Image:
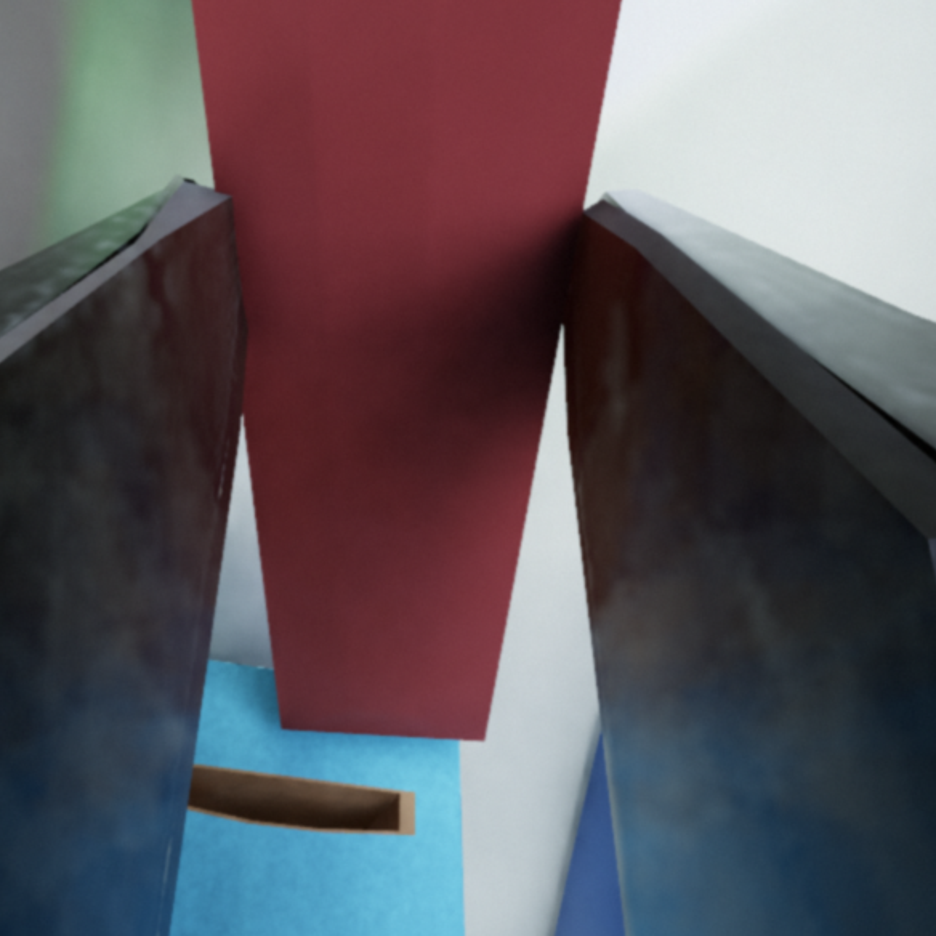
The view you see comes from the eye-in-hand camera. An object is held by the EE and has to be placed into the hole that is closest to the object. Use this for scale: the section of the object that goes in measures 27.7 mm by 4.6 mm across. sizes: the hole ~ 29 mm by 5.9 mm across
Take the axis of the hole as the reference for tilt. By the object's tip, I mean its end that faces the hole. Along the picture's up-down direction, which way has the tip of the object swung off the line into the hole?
Downward
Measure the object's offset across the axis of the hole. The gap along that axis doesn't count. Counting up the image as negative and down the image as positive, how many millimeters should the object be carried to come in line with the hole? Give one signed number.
+9.7 mm
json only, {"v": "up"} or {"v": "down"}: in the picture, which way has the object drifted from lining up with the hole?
{"v": "up"}
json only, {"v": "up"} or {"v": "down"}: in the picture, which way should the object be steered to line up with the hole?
{"v": "down"}
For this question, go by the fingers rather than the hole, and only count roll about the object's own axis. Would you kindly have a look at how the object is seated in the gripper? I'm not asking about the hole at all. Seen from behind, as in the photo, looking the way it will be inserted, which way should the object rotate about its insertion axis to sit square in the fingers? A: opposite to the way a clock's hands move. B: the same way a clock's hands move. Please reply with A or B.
A
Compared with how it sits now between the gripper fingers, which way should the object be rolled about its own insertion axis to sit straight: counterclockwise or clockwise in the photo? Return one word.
counterclockwise
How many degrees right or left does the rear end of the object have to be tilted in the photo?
15.3° right.
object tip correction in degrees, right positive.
-15.3
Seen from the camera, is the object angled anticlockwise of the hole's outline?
No
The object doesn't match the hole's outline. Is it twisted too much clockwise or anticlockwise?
clockwise
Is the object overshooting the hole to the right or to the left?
right
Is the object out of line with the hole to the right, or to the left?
right
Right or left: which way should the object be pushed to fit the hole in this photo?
It should be pushed to the left.
